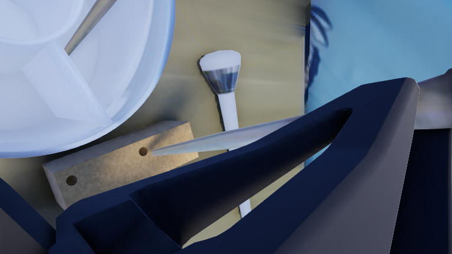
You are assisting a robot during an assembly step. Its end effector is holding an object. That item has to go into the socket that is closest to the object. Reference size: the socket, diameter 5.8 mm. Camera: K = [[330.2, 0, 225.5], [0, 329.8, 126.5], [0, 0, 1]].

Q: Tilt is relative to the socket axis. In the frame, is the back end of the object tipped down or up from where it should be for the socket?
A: up
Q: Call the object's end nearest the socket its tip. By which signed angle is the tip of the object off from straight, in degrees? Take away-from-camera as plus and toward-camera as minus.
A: +4°
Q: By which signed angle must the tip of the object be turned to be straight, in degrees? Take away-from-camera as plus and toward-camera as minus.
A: -4°
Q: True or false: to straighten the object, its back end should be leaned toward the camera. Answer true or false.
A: false
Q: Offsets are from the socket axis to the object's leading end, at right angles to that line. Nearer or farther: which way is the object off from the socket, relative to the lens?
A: Nearer
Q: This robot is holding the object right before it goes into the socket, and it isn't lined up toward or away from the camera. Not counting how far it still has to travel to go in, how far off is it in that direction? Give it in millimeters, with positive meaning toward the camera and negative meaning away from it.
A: +2.5 mm
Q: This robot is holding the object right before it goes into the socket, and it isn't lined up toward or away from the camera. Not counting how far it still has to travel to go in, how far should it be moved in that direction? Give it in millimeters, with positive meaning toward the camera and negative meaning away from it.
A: -2.5 mm
